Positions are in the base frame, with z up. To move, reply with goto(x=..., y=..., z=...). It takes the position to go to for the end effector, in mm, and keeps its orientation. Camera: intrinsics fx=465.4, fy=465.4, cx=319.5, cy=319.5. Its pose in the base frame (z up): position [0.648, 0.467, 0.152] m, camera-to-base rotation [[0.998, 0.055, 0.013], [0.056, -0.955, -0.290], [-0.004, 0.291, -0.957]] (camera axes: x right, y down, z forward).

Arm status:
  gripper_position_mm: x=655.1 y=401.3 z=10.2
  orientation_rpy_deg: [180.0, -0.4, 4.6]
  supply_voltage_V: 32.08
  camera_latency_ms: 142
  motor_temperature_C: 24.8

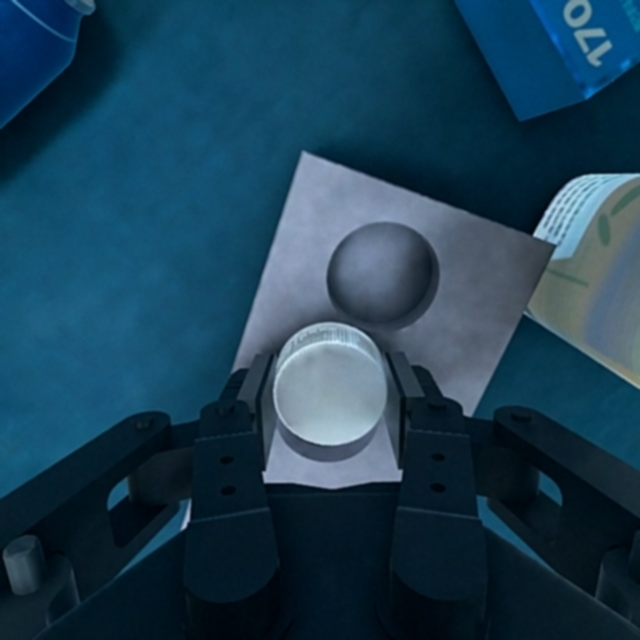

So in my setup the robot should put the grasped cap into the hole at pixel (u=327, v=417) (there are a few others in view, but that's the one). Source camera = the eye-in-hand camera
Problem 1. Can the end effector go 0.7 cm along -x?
goto(x=648.1, y=401.3, z=10.2)
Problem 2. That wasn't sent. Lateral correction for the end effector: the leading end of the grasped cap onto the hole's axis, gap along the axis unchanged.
goto(x=655.6, y=381.8, z=10.2)
